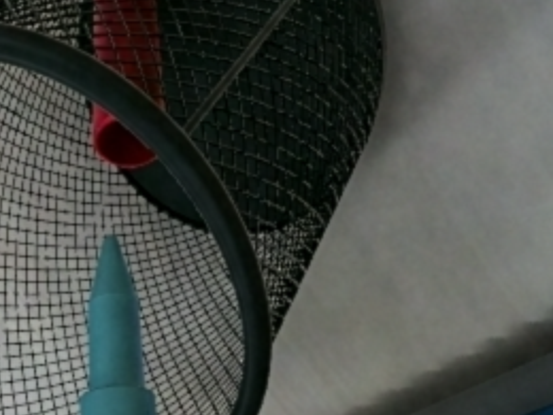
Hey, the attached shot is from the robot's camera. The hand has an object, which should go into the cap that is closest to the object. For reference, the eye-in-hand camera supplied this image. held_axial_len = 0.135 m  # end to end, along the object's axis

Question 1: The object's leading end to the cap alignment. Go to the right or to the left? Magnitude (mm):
right, 4.8 mm
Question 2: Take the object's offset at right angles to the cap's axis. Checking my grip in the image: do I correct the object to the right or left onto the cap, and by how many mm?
Right, 4.8 mm
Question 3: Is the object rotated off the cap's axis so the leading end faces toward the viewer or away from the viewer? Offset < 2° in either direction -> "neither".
toward
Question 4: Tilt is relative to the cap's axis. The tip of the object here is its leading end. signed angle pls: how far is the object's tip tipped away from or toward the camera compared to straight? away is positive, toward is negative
-7°
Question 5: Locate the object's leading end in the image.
[110, 238]
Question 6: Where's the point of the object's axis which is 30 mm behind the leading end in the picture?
[116, 373]
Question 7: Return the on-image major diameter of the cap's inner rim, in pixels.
62 px
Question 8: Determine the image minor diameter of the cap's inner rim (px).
46 px
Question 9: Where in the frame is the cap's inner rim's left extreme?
[98, 143]
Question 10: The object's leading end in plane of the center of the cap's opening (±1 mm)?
no
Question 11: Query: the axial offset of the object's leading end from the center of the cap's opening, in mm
23.7 mm
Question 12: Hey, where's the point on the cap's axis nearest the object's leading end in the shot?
[132, 236]
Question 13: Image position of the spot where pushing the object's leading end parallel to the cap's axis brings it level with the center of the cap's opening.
[108, 144]
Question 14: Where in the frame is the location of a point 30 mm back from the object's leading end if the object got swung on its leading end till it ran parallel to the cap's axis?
[113, 366]
